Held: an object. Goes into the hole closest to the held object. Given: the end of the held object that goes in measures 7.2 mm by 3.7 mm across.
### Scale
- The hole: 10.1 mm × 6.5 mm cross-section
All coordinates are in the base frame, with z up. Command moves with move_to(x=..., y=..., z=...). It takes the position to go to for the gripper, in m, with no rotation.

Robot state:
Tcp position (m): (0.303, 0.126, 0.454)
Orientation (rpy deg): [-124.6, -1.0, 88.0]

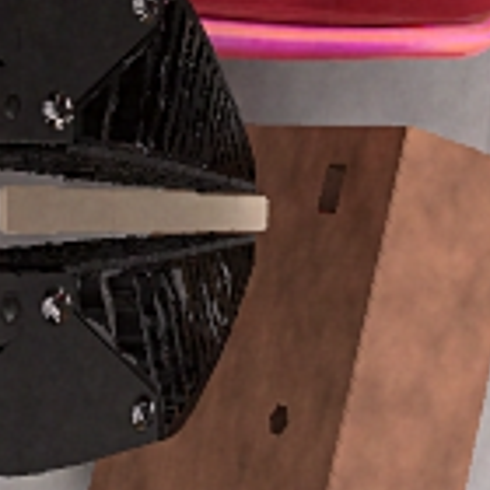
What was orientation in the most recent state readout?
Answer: [-124.6, -1.0, 88.0]

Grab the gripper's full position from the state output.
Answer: (0.303, 0.126, 0.454)
